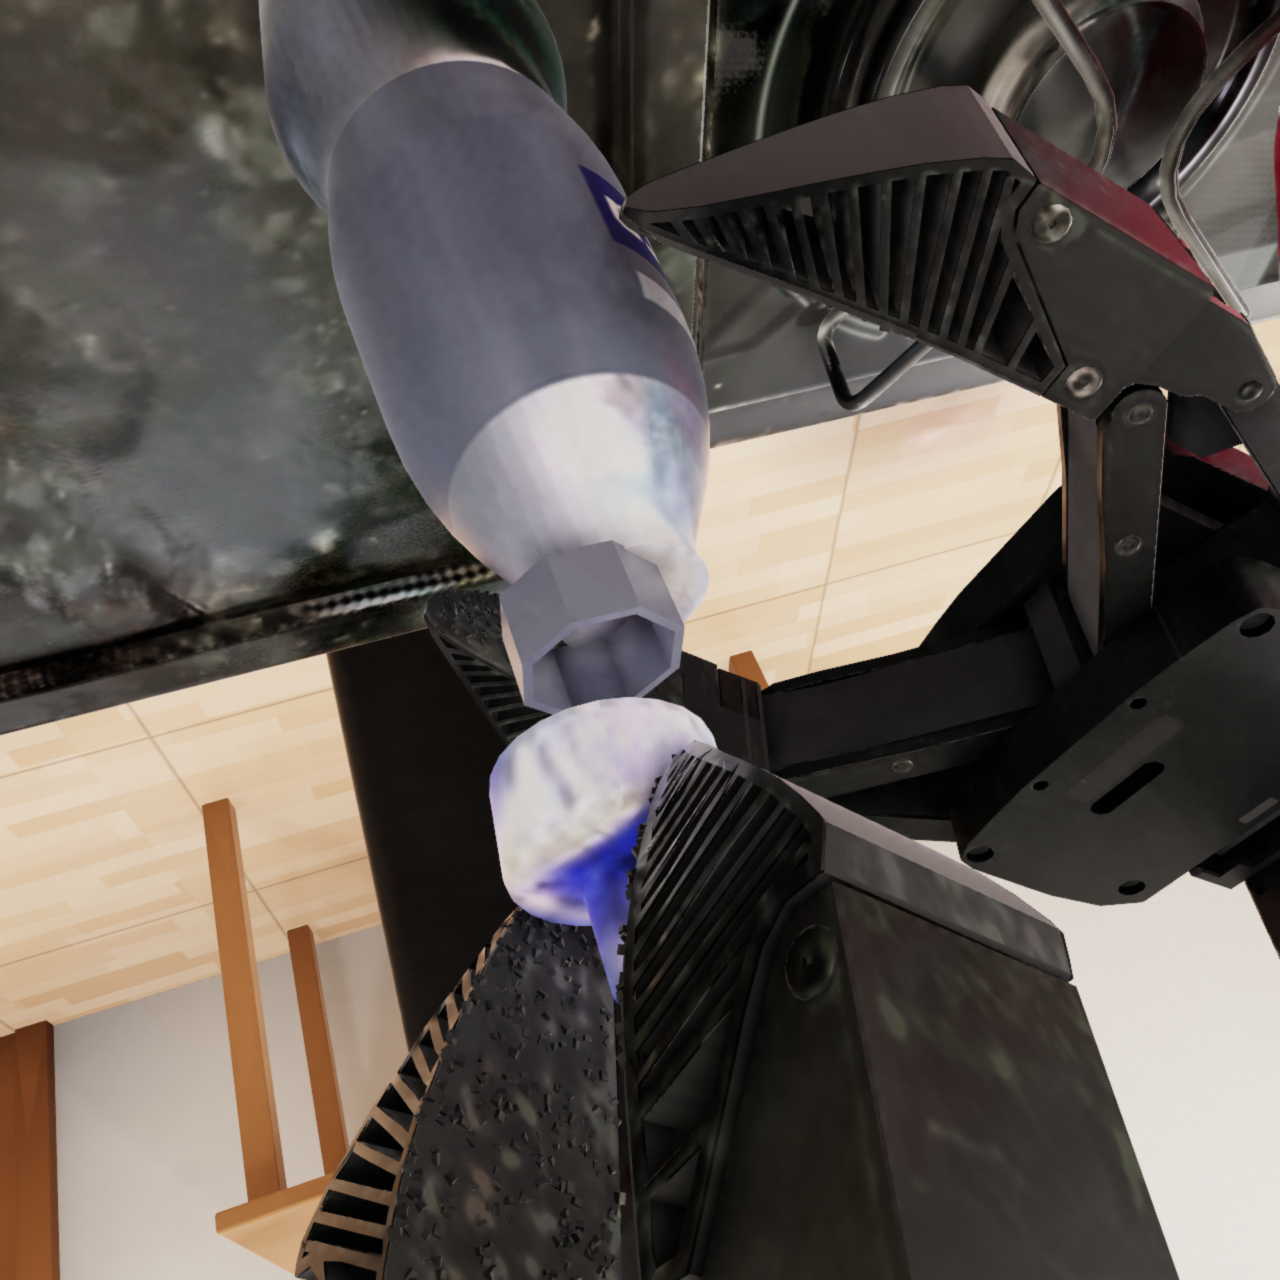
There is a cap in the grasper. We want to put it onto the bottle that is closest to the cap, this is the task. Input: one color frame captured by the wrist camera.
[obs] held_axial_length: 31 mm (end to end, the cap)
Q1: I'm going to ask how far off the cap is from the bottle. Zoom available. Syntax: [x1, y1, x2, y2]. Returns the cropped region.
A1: [390, 560, 810, 980]
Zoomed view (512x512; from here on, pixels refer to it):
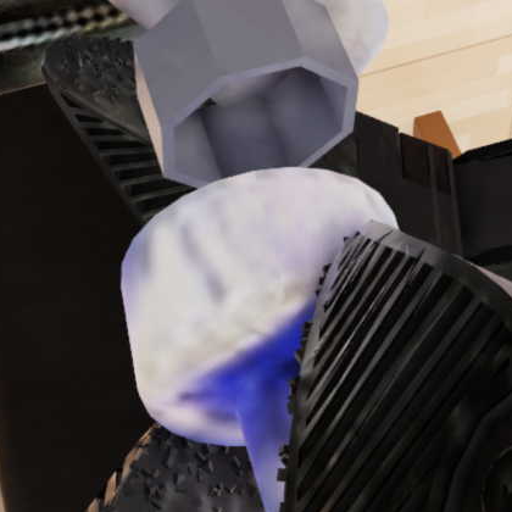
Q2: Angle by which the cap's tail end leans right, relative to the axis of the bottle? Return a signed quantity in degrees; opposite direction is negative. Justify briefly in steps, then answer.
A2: Leading end at (259, 253)
10 mm back along its center line: (278, 332)
If it were straight, that would be at (288, 334)
The difference has a component of 8.5 px left
At about 9.78 px/mm, that's 8.5 / 9.78 = 0.9 mm
Its tail end leans asin(0.9 / 10) = 5° that way, so its leading end points right
Final answer: -5
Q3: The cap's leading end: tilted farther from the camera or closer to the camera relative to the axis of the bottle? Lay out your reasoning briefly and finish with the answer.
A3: Leading end at (259, 253)
10 mm back along its center line: (278, 332)
If it were straight, that would be at (288, 334)
The difference has a component of 4.0 px closer to the camera
At about 4.25 px/mm, that's 4.0 / 4.25 = 0.9 mm
Its tail end leans asin(0.9 / 10) = 5° that way, so its leading end points farther from the camera
Final answer: Farther
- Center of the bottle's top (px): (261, 129)
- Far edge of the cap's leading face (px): (285, 322)
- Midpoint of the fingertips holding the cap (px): (272, 282)
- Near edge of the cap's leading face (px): (228, 173)
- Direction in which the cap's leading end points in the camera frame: [-0.22, -0.74, 0.64]
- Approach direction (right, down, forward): [-0.32, -0.76, 0.56]
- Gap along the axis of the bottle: 14.8 mm
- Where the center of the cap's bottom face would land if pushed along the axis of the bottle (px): (220, 145)
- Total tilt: 7°
